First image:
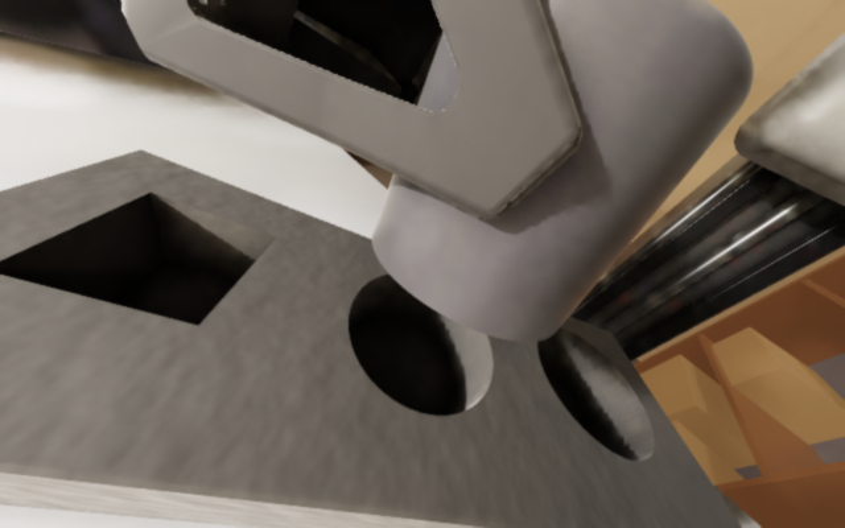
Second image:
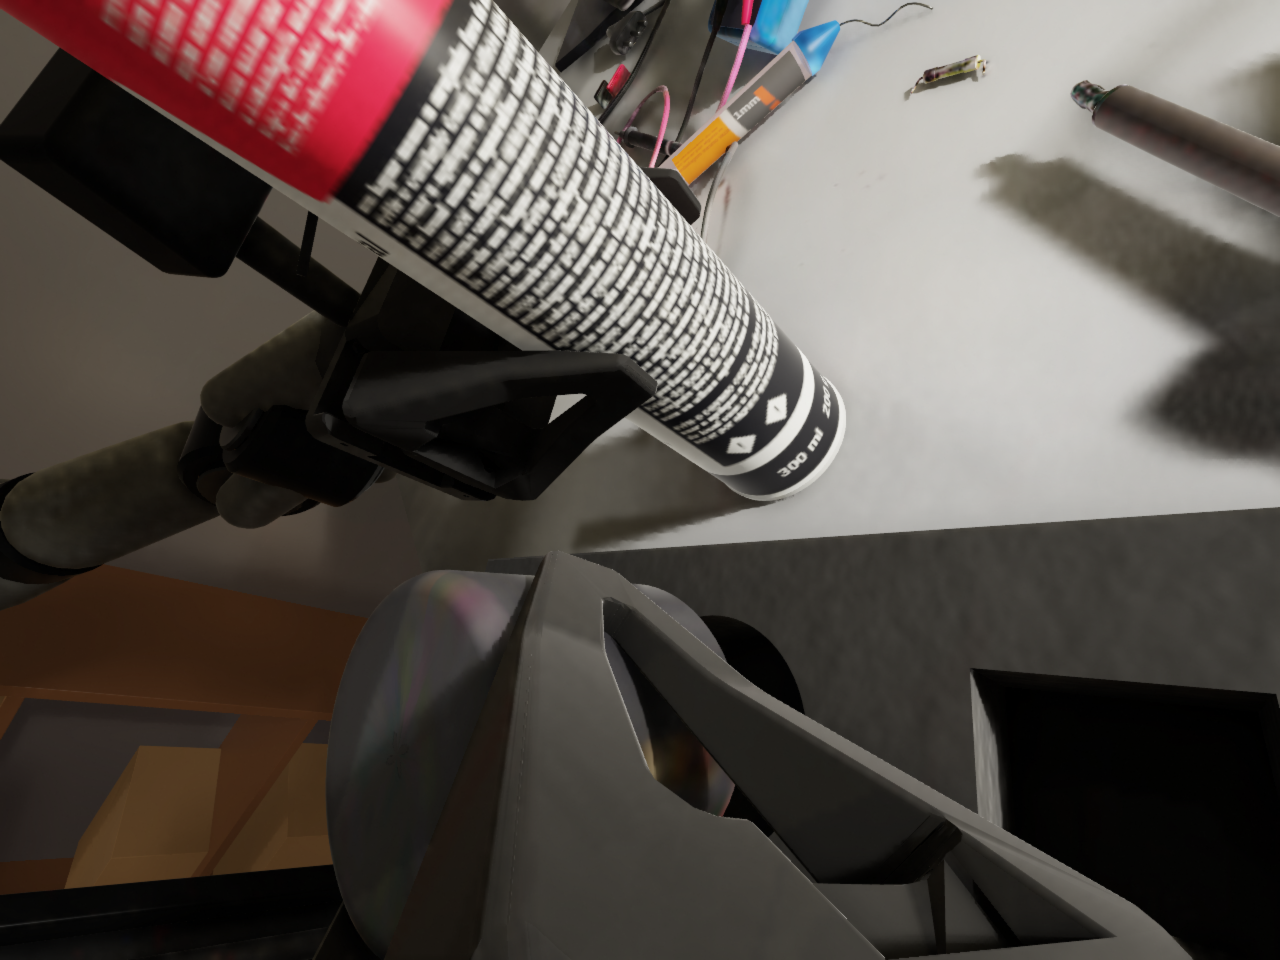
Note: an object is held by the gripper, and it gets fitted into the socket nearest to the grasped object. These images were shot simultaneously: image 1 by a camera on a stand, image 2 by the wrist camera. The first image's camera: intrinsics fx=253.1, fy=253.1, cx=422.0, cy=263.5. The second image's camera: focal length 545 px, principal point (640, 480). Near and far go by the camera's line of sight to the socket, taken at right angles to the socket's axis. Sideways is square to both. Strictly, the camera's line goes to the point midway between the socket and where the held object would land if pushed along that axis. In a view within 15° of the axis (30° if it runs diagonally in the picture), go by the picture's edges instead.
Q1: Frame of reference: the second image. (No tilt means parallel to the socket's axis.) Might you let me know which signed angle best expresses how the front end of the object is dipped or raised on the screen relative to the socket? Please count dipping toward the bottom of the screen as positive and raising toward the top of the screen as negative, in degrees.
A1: -11°

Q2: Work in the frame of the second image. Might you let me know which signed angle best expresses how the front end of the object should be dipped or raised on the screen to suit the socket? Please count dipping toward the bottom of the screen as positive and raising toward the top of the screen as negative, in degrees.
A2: +11°

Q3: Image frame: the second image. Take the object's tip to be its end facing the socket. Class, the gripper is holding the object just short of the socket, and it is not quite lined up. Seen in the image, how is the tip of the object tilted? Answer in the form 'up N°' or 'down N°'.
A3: up 11°

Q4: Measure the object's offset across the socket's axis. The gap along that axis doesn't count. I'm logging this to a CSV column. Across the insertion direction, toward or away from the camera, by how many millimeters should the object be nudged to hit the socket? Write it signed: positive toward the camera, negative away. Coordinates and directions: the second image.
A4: -2.9

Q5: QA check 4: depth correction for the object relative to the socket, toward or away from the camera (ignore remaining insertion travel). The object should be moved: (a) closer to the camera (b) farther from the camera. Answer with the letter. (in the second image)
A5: b

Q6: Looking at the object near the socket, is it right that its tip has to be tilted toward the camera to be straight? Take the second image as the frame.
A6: Yes

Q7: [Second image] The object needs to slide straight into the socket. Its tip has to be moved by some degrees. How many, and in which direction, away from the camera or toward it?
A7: 2 degrees, toward the camera.

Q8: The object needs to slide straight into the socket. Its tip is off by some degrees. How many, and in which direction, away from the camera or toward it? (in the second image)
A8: 2 degrees, away from the camera.
